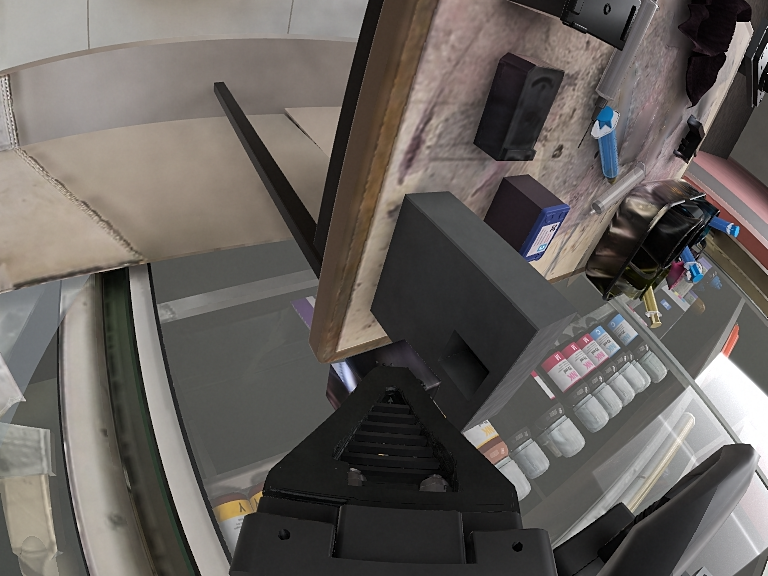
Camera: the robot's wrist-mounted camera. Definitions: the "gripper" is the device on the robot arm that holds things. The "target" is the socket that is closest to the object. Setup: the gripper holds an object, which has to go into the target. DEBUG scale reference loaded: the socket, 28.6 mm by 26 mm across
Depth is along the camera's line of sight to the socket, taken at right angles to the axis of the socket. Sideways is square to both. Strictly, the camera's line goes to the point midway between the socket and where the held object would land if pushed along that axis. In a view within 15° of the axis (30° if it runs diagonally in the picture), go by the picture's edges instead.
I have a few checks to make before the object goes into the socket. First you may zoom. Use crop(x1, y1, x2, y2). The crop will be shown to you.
crop(380, 300, 550, 470)
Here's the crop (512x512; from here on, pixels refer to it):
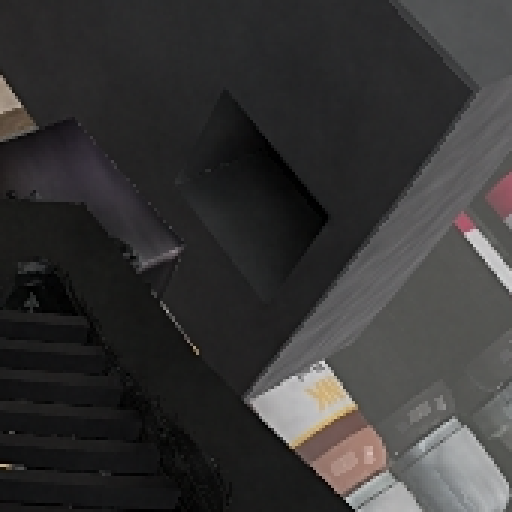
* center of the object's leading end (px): (107, 233)
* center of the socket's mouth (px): (246, 199)
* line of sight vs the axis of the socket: 51.5°
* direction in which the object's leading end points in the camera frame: [0.82, -0.19, 0.54]
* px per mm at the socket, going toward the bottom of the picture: 5.9
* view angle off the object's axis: 56.9°
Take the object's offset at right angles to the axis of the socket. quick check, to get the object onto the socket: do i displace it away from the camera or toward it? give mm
away from the camera, 3.3 mm
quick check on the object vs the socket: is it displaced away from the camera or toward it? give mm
toward the camera, 3.3 mm
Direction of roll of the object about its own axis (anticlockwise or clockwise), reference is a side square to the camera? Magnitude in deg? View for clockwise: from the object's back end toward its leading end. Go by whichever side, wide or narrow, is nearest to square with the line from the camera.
30.1° anticlockwise
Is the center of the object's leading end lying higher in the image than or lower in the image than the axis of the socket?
higher
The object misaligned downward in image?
No
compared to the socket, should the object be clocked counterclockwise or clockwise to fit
clockwise
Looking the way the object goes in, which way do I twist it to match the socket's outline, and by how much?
Clockwise, 5.4°
